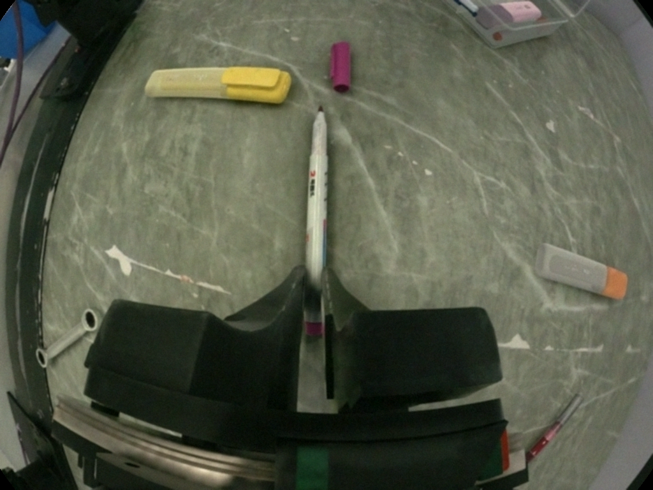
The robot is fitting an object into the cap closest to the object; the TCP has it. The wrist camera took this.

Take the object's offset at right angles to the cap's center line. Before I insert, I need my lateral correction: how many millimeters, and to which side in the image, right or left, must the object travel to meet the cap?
12.9 mm, right

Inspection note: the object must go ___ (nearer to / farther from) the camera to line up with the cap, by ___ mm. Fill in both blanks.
Farther from, 4.2 mm
